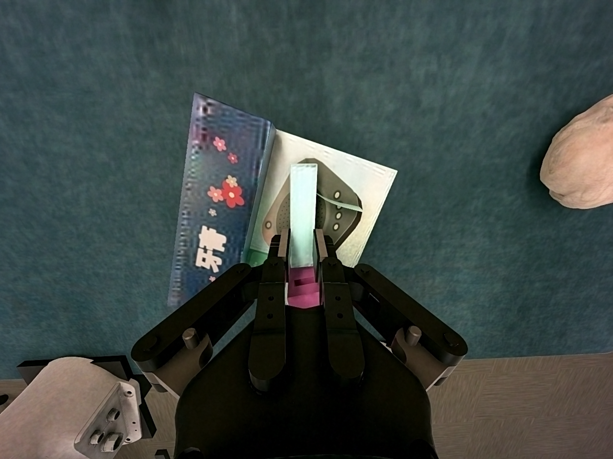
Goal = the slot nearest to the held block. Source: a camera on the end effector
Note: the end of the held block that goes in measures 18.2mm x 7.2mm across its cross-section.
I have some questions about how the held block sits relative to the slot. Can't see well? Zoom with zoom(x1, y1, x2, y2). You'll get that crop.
zoom(240, 190, 390, 340)
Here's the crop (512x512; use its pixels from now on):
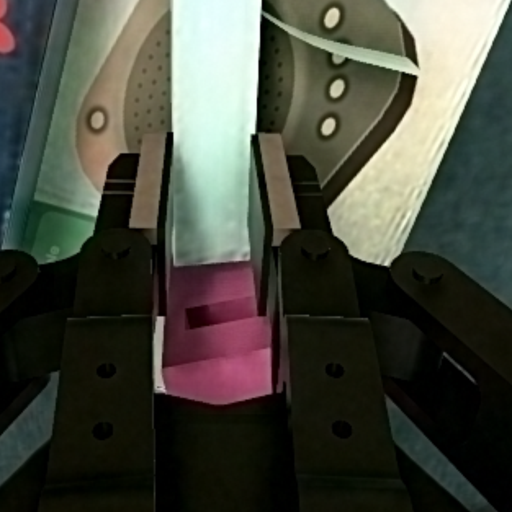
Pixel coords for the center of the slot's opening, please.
(228,310)
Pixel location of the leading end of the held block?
(210,258)
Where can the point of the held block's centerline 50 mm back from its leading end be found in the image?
(212,54)
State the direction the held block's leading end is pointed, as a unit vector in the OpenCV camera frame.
[-0.02, 0.94, 0.33]
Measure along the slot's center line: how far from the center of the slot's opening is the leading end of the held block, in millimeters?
5.9 mm
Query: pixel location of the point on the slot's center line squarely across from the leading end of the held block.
(223,288)
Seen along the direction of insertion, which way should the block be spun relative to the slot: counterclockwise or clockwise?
It should be spun clockwise.
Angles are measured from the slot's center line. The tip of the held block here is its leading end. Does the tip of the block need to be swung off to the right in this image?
Yes.
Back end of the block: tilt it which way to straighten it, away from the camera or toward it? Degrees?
Away from the camera, 2°
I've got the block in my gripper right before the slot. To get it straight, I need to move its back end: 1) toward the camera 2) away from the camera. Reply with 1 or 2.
2
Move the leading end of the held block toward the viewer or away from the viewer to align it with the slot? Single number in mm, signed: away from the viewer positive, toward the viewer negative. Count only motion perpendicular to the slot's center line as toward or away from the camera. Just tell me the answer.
-15.2
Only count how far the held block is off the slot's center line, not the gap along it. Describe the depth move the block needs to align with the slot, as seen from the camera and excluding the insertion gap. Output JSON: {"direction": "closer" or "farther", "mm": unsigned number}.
{"direction": "closer", "mm": 15.2}
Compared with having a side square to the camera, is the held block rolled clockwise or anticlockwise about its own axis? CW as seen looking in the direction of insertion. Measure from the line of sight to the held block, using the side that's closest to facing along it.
anticlockwise
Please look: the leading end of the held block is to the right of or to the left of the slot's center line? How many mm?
left, 1.5 mm
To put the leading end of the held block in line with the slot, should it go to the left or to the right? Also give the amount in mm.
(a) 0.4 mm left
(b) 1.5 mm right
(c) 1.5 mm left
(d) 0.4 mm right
b
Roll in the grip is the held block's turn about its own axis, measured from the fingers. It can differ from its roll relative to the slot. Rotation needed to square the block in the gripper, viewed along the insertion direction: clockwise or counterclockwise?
Clockwise
